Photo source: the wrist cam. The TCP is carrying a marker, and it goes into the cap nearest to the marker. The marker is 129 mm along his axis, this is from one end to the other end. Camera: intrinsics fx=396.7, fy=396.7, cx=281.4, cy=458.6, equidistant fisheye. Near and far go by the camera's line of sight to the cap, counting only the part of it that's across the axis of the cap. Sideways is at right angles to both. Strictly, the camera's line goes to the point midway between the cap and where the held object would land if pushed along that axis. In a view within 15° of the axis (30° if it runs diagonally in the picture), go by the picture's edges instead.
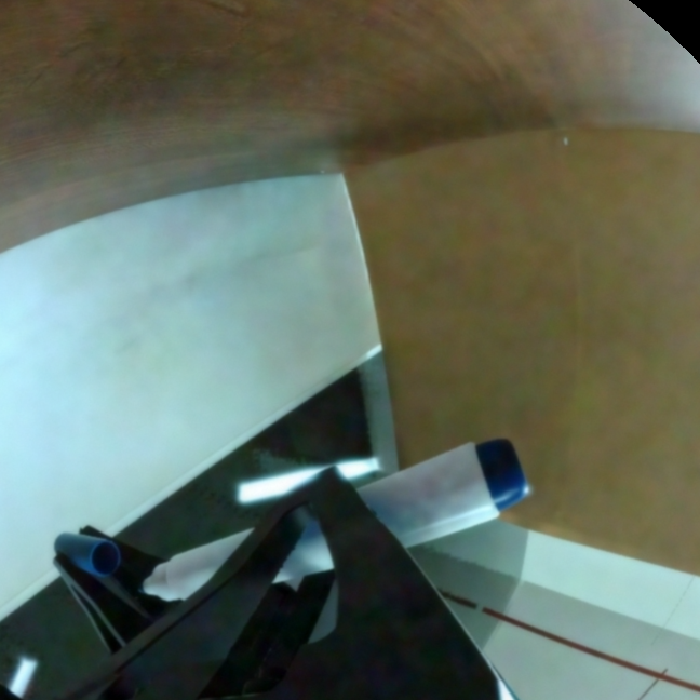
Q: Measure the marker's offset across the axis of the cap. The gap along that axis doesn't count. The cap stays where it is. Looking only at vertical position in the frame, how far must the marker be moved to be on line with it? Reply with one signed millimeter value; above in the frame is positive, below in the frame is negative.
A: +7.5 mm
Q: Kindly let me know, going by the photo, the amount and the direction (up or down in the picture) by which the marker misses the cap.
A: Down, 7.5 mm
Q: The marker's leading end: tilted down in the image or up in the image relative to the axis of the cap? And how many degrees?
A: Down, 17 deg
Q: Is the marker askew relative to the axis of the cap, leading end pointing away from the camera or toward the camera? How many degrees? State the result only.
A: Away, 8 deg
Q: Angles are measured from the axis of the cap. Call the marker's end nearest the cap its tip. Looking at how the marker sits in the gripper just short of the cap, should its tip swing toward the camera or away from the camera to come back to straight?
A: Its tip should swing 8° toward the camera.
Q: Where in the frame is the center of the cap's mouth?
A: (105, 558)
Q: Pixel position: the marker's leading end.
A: (140, 588)
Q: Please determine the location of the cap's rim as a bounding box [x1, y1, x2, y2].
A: [91, 542, 118, 574]
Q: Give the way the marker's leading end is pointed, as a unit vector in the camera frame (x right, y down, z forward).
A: [-0.78, 0.36, 0.51]
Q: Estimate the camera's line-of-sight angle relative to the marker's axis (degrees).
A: 33 deg
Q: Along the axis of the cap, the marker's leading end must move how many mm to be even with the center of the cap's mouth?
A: 23.7 mm
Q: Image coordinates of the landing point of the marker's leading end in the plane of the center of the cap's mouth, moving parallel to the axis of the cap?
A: (107, 577)
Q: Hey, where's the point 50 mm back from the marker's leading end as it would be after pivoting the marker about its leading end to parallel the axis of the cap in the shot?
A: (244, 618)
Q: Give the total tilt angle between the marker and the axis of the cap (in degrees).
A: 19 deg
